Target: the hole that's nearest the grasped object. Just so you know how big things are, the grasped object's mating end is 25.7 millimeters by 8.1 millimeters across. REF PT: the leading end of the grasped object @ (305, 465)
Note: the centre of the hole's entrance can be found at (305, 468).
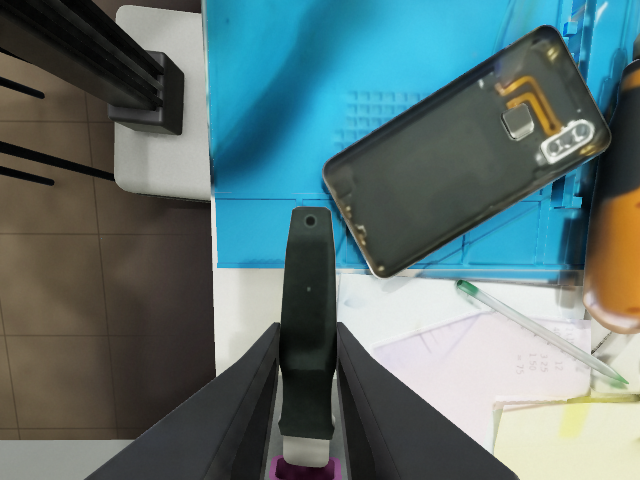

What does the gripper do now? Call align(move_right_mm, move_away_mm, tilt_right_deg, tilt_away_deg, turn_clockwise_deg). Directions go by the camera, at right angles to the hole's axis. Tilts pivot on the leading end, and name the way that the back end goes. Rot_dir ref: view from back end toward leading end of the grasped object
align(0.1, 0.4, 1, -1, -5)
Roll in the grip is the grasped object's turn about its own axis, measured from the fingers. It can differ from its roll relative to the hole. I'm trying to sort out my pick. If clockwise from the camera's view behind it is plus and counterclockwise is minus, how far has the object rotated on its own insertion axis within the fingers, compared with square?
7°
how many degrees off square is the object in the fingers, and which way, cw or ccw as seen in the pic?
7° cw
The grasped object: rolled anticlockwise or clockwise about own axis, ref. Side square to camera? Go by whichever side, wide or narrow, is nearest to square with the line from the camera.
Clockwise
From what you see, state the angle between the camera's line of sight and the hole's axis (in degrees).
40 degrees
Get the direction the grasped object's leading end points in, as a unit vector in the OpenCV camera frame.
[-0.03, 0.99, 0.10]
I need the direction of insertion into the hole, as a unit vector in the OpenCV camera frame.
[-0.04, 0.99, 0.11]
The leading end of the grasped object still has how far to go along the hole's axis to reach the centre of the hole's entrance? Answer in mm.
1.8 mm
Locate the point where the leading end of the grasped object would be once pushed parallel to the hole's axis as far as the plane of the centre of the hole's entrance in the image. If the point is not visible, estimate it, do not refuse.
(305, 469)
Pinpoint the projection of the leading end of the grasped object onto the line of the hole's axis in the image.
(305, 465)
